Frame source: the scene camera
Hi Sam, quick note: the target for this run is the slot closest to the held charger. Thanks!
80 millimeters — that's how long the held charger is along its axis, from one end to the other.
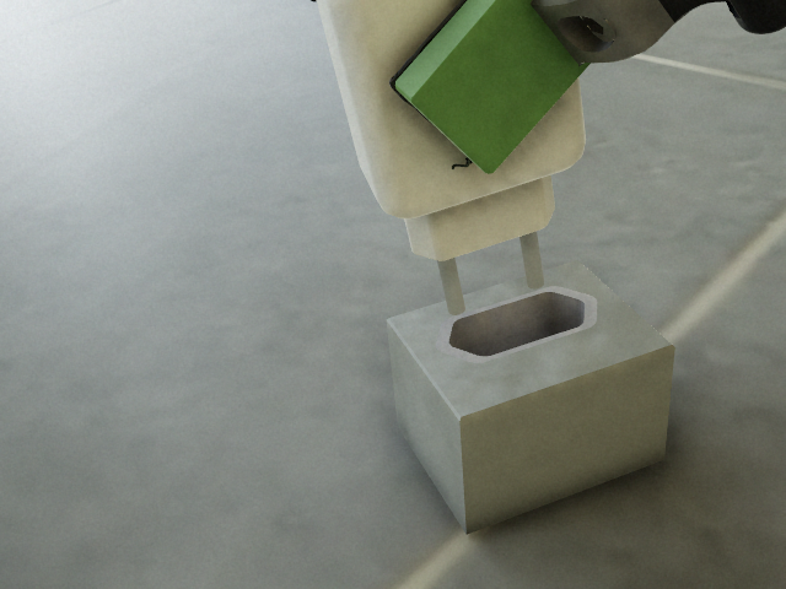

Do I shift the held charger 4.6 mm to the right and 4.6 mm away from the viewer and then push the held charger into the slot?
No. Swing the held charger's top 7.0° to the right and 2.6° away from the viewer, pivoting on its bottom. Then make that move, and slide it straight in.
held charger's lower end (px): (496, 296)
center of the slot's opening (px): (517, 322)
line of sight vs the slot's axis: 53.7°
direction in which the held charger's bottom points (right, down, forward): [0.21, 0.79, 0.58]
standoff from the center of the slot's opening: 10.6 mm
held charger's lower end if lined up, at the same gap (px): (517, 284)
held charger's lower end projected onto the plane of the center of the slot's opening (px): (497, 335)
